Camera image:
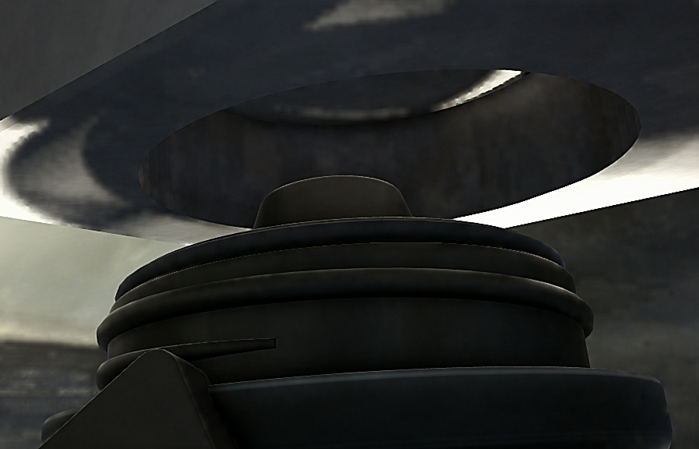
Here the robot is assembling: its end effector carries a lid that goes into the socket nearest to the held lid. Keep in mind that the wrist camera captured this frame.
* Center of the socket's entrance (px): (383, 175)
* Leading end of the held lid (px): (330, 202)
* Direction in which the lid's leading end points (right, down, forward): [-0.06, -0.94, 0.33]
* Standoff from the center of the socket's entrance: 2.2 mm
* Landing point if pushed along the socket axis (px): (329, 190)
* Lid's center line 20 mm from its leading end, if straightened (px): (340, 319)
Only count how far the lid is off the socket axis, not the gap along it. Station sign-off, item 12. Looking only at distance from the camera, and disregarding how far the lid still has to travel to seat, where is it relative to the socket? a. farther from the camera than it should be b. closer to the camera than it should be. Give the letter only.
a
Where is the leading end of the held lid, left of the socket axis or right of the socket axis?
Left
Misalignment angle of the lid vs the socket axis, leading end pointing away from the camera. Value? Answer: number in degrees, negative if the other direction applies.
6
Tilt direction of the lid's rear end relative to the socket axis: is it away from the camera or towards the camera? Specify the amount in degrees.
6 deg towards
